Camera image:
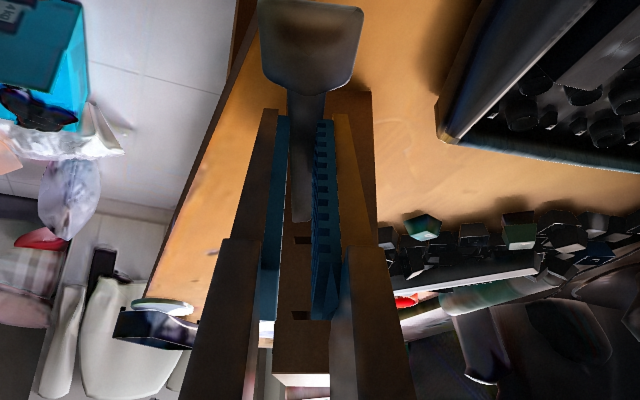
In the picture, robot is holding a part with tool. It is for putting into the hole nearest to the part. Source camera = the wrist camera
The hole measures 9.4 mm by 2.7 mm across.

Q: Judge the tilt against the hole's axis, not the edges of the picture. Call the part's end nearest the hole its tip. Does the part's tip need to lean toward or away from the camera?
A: It needs to lean away from the camera.
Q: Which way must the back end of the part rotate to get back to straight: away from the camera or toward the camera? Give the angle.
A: Toward the camera, 25°
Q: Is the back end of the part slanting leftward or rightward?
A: It slants rightward.
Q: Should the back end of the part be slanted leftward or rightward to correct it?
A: It should be slanted leftward.
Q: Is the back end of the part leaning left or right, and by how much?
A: Right, 8°
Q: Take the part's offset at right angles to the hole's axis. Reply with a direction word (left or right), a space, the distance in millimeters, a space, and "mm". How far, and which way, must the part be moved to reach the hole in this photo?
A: right 1.1 mm
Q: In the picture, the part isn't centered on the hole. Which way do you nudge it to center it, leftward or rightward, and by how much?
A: Rightward, 1.1 mm
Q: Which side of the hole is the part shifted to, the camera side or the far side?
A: The camera side, 2.8 mm.
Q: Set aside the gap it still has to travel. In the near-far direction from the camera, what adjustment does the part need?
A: Move it farther from the camera.
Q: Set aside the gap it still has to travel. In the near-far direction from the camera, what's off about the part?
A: It's too near the camera.
